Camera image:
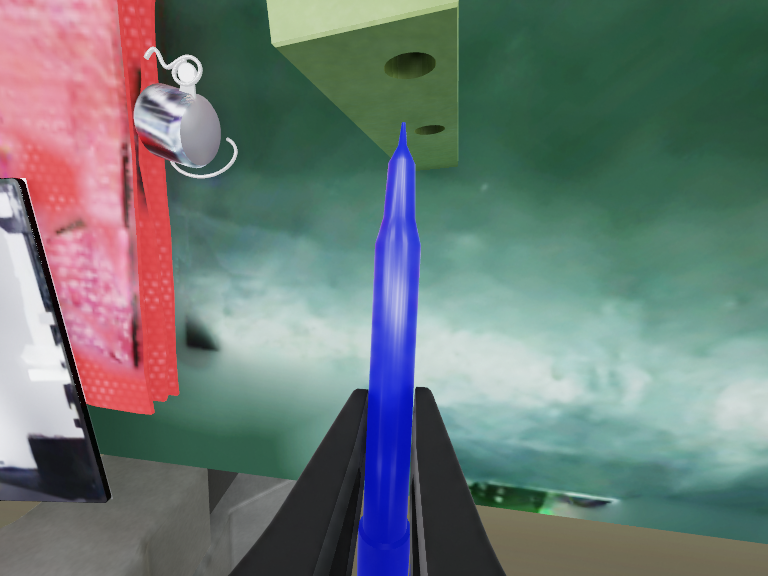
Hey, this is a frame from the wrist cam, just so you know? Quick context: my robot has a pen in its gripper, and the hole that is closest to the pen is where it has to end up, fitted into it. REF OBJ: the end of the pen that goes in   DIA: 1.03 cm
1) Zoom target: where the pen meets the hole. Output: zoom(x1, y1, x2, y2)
zoom(230, 0, 580, 350)
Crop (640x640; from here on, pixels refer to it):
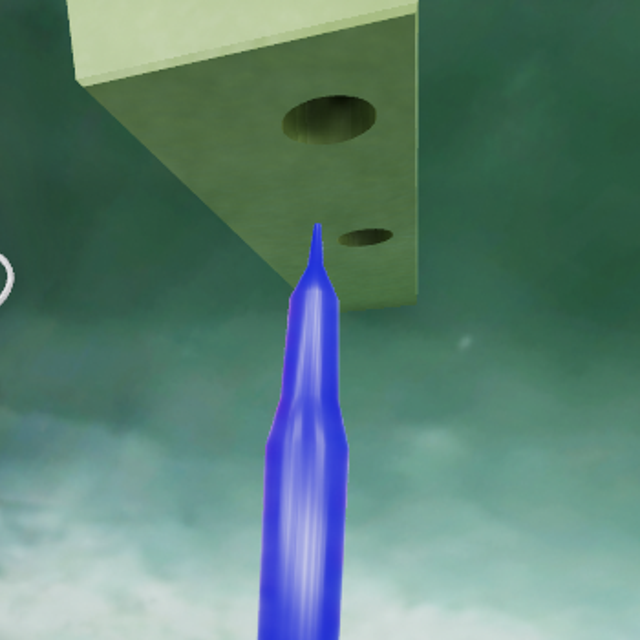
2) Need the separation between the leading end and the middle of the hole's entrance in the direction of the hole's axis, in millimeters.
13.2 mm
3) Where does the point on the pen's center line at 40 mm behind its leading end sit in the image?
(301, 553)
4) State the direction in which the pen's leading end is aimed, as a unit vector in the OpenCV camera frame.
[0.05, -1.00, -0.04]
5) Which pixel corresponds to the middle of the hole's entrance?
(328, 122)
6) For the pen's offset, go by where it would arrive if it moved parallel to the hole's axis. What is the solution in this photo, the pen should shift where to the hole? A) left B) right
B
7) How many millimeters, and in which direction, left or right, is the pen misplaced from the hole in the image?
1.9 mm, left
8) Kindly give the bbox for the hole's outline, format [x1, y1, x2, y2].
[281, 95, 377, 144]
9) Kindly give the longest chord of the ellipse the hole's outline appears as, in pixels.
97 px
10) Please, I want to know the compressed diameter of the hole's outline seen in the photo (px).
48 px
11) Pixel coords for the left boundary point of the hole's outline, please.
(281, 127)
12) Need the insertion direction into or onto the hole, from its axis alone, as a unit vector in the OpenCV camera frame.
[-0.06, -0.98, -0.20]
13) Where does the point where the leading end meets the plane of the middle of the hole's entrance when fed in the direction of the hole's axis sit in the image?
(312, 102)
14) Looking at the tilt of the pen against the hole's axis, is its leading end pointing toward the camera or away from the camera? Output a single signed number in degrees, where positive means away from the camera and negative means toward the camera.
+9.3
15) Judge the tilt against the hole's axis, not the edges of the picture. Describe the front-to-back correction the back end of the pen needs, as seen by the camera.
Leaning away from the camera
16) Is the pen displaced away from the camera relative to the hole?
No
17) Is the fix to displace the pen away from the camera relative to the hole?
Yes
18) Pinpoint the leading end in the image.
(317, 225)
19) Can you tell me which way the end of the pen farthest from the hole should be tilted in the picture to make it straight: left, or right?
Right
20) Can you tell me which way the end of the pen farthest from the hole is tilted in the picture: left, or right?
Left
